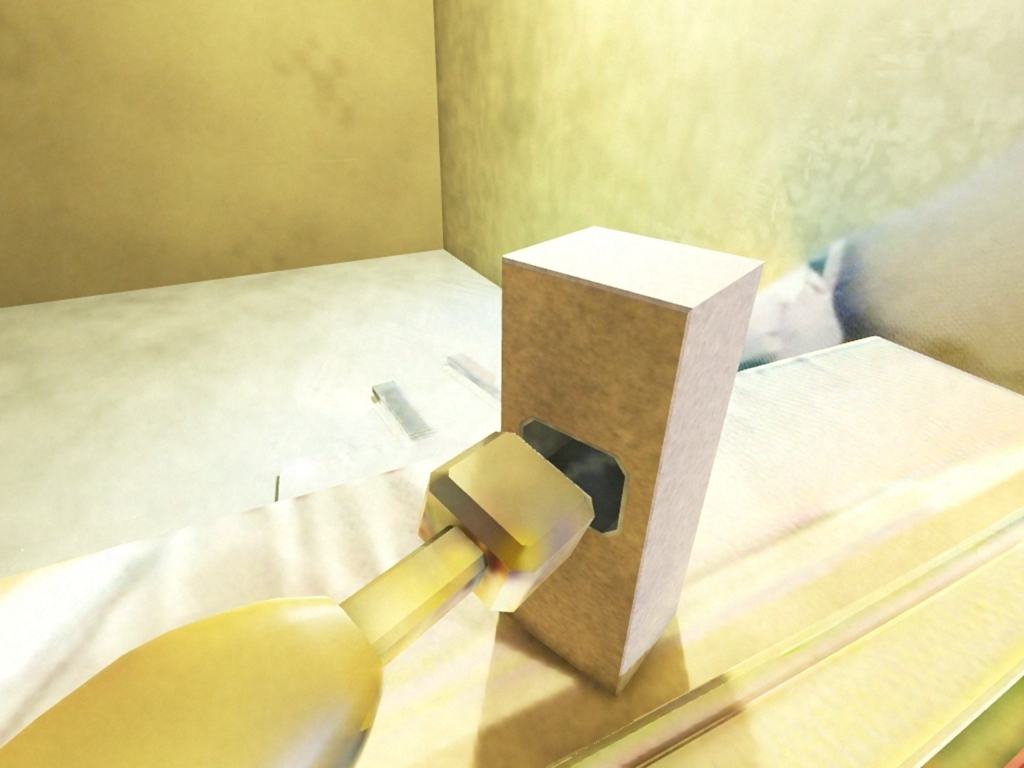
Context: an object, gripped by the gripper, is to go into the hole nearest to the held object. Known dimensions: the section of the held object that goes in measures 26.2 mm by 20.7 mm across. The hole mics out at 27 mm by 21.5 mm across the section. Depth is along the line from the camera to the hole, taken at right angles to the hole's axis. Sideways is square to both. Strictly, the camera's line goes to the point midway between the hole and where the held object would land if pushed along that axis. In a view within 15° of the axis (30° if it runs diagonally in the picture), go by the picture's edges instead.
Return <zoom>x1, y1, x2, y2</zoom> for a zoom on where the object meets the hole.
<zoom>180, 218, 730, 768</zoom>
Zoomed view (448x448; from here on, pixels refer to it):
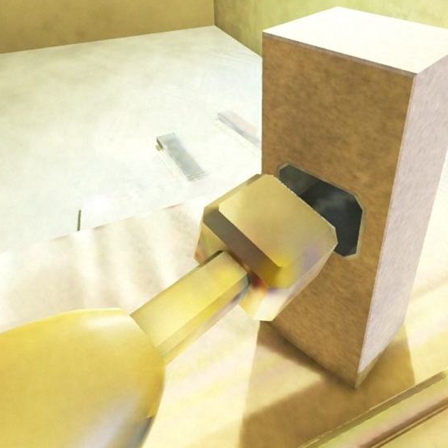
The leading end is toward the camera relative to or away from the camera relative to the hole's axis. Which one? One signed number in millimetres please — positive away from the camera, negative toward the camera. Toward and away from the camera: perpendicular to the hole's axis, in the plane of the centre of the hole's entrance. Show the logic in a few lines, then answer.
Leading end at (294, 218), hole at (316, 210)
Gap along the axis ≈ 11.0 mm
Pushed straight in, it lands at (319, 197)
Its miss has a component of 10.4 px toward the camera
Scale that way ≈ 2.44 px/mm
Offset = 10.4 / 2.44 = 4.3 mm
Answer: -4.3
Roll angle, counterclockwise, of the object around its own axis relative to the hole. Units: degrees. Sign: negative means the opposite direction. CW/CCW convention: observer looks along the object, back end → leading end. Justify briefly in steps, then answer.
Across its leading end, its midline runs from (262, 189) to (329, 248)
Matched to the hole, that would run from (260, 199) to (332, 238)
So it's rolled about 18° clockwise
Answer: -18
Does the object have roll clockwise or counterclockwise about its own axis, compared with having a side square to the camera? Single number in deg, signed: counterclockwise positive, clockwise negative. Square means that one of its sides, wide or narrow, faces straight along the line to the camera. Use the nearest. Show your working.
Across its leading end, its midline runs from (262, 189) to (329, 248)
Square to the camera, that would run from (266, 183) to (324, 254)
So it's rolled about 16° counterclockwise
Answer: 16
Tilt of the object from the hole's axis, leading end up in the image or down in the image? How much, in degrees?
1° up
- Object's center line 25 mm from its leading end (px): (224, 276)
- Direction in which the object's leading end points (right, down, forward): [0.64, -0.38, 0.67]
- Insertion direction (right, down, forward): [0.65, -0.37, 0.67]
